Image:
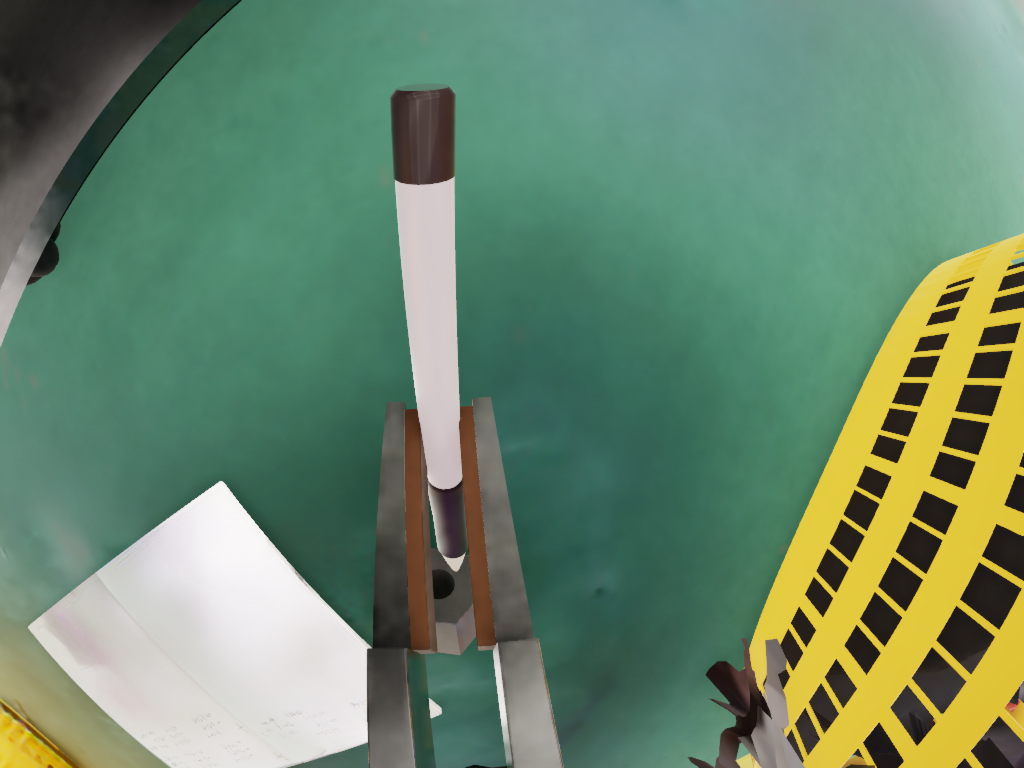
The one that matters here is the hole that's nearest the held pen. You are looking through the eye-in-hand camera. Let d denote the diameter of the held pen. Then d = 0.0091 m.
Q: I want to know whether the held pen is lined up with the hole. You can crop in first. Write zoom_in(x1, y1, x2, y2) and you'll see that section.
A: zoom_in(370, 500, 510, 640)
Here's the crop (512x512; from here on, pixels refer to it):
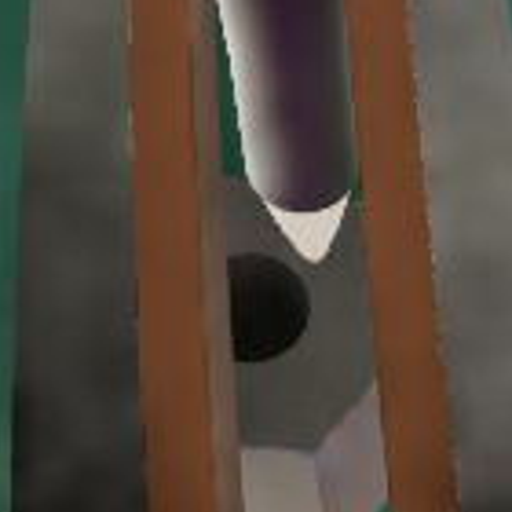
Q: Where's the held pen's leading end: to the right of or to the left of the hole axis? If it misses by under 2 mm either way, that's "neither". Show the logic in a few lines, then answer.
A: Leading end at (315, 260), hole at (249, 307)
Gap along the axis ≈ 18.3 mm
Pushed straight in, it lands at (322, 330)
Its miss has a component of 68.6 px right
Scale that way ≈ 9.97 px/mm
Offset = 68.6 / 9.97 = 6.9 mm
=> Right
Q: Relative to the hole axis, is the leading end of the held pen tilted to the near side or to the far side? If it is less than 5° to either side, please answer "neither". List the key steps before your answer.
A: If it were straight, the held pen would be seen about 23° from end-on
It's seen about 23° from end-on
Its tail end leans 23 - 23 = 0°
=> neither
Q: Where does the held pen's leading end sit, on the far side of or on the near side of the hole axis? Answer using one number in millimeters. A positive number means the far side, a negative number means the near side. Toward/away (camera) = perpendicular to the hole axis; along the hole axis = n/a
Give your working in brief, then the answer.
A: Leading end at (315, 260), hole at (249, 307)
Gap along the axis ≈ 18.3 mm
Pushed straight in, it lands at (322, 330)
Its miss has a component of 31.5 px to the near side
Scale that way ≈ 9.1 px/mm
Offset = 31.5 / 9.1 = 3.5 mm
=> -3.5
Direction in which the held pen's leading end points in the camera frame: [-0.05, 0.71, 0.70]
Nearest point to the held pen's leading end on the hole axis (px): (235, 236)
